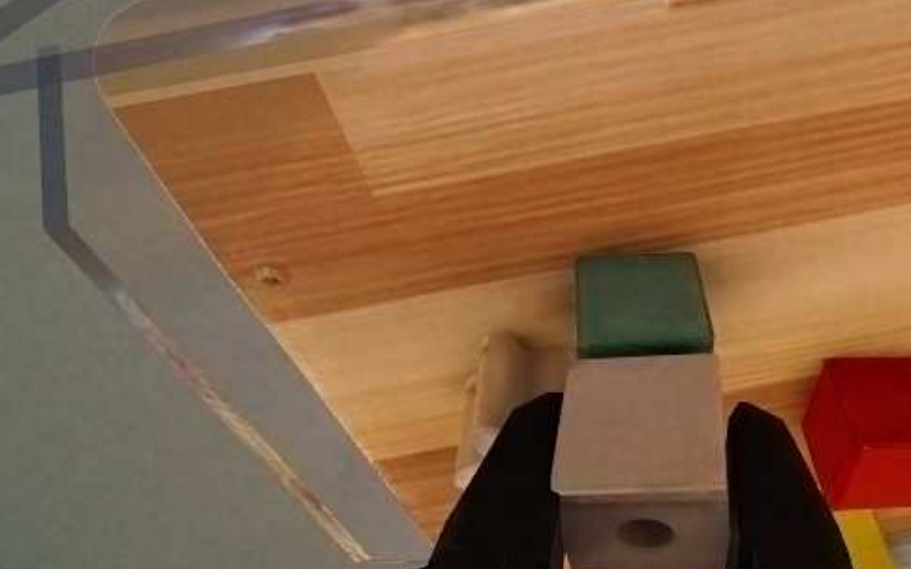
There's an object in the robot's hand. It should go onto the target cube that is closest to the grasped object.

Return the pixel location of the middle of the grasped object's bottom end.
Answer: (649, 400)

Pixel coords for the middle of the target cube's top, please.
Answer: (644, 390)

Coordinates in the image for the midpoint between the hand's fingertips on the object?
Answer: (649, 436)

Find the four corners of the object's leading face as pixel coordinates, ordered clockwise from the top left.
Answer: (567, 357), (719, 350), (724, 438), (588, 444)

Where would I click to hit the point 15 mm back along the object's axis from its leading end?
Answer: (647, 466)

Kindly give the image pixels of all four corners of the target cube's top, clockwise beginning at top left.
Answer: (577, 348), (716, 340), (704, 426), (579, 436)

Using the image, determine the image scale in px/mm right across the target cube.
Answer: 4.6

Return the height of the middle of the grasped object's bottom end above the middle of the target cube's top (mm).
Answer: 5.1

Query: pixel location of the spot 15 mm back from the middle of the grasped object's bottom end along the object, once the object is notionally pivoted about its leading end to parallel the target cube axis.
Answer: (657, 465)

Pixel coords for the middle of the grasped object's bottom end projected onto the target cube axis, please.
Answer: (647, 410)

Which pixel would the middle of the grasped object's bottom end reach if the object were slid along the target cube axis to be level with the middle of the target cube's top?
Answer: (647, 380)

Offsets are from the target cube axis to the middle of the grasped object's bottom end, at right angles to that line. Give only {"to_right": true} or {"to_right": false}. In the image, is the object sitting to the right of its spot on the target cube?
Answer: {"to_right": true}

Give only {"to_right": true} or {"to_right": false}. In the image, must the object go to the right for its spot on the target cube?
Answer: {"to_right": false}

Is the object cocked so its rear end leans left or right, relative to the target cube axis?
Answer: left

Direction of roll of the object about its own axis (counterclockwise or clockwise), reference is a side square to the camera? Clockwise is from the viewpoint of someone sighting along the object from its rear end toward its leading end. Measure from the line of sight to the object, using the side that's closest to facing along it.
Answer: counterclockwise

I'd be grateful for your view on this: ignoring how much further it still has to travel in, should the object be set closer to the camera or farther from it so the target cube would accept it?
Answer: farther

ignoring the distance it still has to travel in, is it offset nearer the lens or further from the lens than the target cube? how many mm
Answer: nearer the lens, 3.3 mm

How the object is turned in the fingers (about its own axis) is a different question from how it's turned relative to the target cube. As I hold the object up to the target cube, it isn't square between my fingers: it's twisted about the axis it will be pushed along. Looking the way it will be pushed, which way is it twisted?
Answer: Counterclockwise

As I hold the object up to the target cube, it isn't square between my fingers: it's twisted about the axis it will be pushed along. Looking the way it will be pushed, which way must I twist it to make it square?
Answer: Clockwise

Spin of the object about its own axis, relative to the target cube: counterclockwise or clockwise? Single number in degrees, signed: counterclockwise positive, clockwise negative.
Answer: 8

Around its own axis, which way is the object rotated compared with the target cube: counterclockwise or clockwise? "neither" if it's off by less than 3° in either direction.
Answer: counterclockwise

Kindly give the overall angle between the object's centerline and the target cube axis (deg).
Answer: 8
